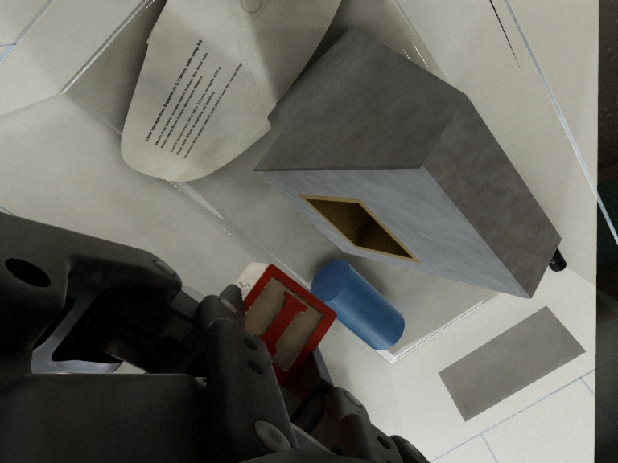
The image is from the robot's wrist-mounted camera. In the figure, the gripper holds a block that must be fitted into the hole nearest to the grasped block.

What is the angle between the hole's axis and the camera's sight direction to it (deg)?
73°

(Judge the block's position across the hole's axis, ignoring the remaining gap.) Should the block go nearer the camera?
Yes

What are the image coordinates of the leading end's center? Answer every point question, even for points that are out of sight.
(291,285)

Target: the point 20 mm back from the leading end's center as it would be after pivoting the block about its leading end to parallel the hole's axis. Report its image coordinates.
(260,333)

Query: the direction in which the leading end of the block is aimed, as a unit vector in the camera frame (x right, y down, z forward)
[0.56, -0.79, 0.24]

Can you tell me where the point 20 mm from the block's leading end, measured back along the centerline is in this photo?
(259,332)

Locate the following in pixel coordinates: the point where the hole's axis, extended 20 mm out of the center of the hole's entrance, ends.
(327,273)

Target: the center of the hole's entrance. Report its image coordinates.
(357,227)

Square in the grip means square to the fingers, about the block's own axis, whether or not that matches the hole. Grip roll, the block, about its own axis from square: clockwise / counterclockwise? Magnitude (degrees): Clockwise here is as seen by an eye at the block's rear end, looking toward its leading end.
Clockwise, 5°

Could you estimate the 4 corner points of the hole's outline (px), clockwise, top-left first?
(305,198), (358,203), (413,258), (355,245)

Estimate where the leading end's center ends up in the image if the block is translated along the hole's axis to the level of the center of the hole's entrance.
(335,220)

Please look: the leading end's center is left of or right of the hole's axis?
Left

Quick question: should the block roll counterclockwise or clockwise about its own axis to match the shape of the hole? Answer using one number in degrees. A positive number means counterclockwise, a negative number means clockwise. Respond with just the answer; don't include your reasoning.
-15

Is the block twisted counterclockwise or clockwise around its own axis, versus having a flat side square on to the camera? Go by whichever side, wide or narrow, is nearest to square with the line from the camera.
Clockwise

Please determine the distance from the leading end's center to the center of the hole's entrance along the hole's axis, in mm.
30 mm
